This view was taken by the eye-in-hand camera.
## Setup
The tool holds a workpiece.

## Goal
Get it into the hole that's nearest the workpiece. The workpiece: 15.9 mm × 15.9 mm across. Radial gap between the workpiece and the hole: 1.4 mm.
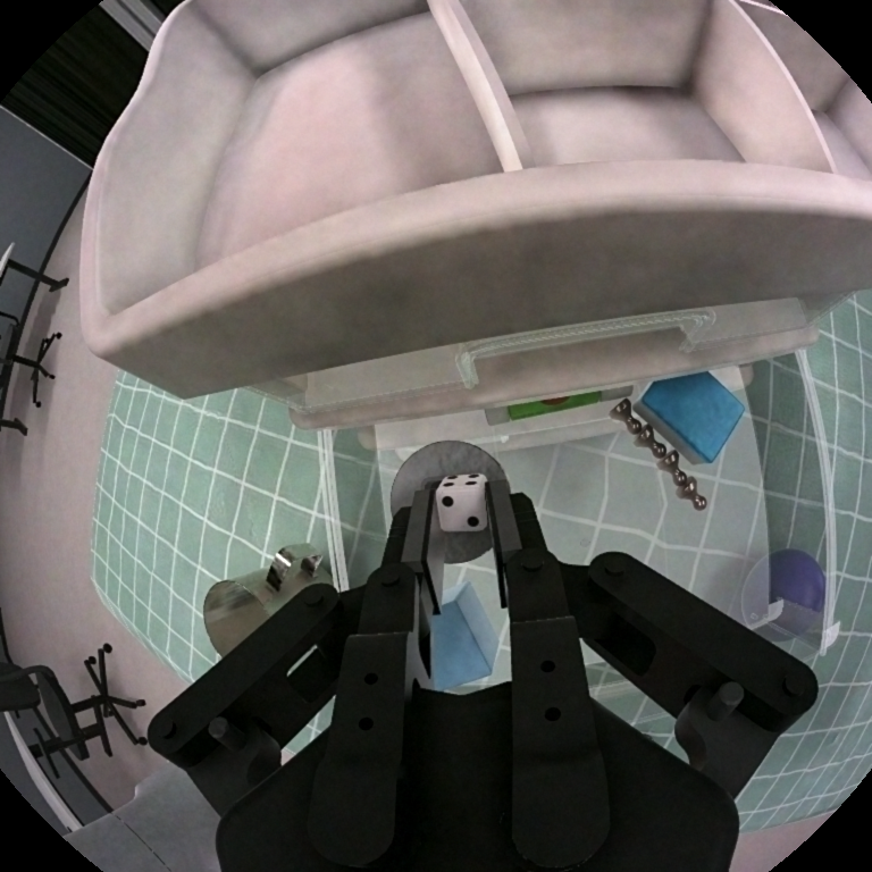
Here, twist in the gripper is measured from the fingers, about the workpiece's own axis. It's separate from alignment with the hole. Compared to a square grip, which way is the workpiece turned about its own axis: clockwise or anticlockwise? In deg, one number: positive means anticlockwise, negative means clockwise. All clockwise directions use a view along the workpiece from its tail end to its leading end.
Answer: -1

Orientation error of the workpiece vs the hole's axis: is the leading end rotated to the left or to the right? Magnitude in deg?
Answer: left, 1°

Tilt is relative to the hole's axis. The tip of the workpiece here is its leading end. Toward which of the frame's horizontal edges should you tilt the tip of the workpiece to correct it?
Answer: Toward the bottom edge

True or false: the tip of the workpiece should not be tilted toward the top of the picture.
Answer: True

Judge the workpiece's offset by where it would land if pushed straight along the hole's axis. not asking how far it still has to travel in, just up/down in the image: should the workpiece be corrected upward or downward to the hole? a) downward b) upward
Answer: a

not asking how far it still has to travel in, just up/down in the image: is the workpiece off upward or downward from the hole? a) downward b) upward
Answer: b

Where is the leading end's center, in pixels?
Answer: [467, 494]

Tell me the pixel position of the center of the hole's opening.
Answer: [448, 502]

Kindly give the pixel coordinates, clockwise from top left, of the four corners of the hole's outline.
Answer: [423, 481], [469, 476], [474, 524], [428, 527]

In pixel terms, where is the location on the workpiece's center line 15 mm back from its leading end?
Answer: [460, 510]

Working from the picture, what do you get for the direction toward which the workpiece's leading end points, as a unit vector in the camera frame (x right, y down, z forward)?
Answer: [0.21, -0.21, 0.95]

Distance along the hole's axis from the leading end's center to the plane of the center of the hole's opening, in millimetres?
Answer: Can't tell exactly when looking along the axis: about 2 to 18 mm. A side view would settle it.

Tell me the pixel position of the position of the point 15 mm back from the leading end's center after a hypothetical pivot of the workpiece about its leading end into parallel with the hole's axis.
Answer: [459, 494]

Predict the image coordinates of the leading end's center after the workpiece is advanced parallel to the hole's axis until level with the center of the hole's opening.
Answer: [472, 493]
